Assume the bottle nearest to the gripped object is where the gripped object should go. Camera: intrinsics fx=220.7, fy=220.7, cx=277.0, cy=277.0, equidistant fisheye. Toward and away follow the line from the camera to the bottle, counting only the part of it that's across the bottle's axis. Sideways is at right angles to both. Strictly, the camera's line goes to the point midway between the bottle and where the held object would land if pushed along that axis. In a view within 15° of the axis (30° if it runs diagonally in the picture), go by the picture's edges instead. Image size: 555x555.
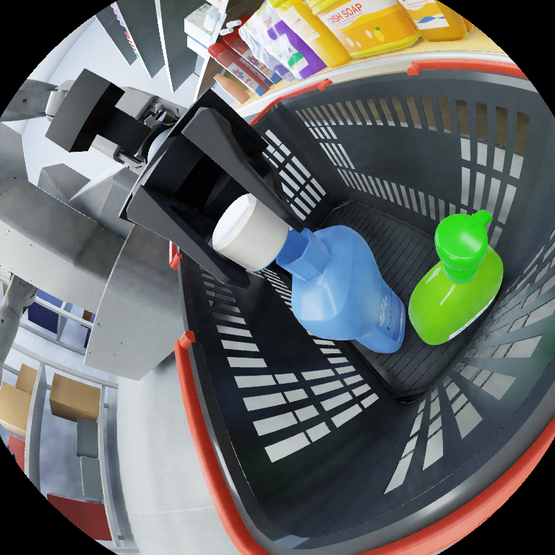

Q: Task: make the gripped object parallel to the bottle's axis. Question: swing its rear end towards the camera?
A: Yes
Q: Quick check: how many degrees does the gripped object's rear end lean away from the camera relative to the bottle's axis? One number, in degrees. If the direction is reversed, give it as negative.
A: 3
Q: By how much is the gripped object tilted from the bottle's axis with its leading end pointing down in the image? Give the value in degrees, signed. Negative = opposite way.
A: 0
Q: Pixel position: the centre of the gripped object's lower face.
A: (265, 243)
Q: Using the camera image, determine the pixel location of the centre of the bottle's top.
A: (292, 246)
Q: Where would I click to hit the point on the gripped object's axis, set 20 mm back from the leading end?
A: (232, 220)
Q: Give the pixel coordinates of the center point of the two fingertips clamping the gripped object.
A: (266, 255)
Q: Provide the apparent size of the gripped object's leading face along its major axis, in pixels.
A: 63 px
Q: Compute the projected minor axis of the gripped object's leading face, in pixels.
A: 30 px
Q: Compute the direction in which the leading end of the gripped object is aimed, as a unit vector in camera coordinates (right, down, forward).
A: [0.68, 0.43, 0.59]
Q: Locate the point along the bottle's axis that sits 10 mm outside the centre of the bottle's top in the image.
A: (279, 235)
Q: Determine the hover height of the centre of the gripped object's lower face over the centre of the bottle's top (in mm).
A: 13.9 mm
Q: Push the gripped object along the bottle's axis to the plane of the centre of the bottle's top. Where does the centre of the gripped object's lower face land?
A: (284, 257)
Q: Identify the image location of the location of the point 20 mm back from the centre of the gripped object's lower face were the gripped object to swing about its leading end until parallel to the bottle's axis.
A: (233, 221)
